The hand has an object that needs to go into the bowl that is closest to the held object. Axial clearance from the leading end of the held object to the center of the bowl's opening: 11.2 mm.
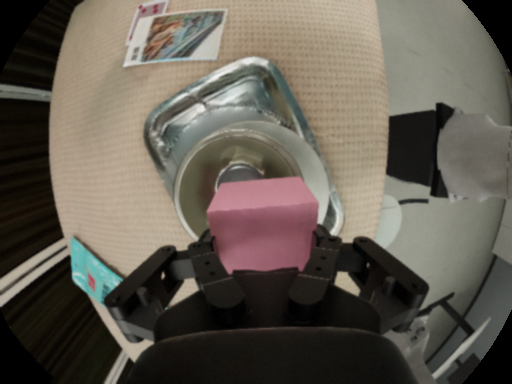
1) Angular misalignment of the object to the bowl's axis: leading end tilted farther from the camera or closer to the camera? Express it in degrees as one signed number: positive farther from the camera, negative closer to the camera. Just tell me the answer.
-8

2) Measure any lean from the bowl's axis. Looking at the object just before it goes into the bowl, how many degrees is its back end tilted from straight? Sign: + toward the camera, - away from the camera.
-8°

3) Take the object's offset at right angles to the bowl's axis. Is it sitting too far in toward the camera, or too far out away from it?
Too far out away from it

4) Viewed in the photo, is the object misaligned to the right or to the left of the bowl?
Right

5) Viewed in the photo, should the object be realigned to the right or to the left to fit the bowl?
Left
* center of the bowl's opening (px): (237, 199)
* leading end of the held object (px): (262, 214)
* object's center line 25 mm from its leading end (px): (263, 229)
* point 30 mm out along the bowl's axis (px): (234, 208)
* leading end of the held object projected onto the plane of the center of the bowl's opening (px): (261, 211)
